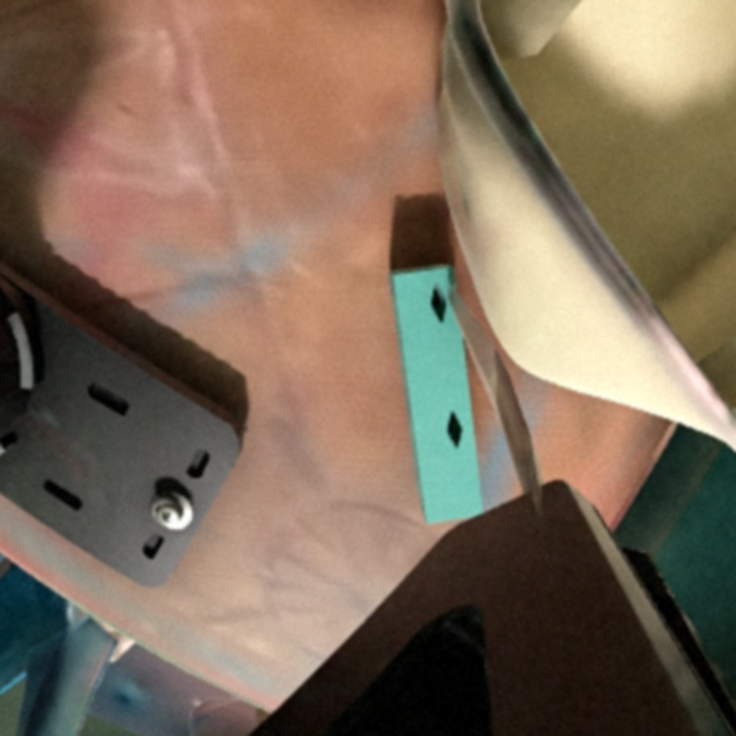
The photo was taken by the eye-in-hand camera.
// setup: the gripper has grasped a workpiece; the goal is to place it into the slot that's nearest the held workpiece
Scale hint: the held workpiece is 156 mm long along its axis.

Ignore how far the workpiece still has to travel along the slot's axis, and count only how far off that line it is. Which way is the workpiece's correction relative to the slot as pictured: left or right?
Left

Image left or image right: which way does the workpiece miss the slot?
Image right

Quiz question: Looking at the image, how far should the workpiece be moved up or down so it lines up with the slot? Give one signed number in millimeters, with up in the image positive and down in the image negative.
-1.9 mm

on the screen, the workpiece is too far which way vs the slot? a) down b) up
b

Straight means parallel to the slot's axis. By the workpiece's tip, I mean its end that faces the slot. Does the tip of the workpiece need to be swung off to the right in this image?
No.

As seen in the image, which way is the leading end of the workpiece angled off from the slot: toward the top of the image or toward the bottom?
top

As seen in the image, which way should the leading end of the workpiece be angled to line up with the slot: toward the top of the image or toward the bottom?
bottom

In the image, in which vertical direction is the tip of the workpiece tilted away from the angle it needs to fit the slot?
Up
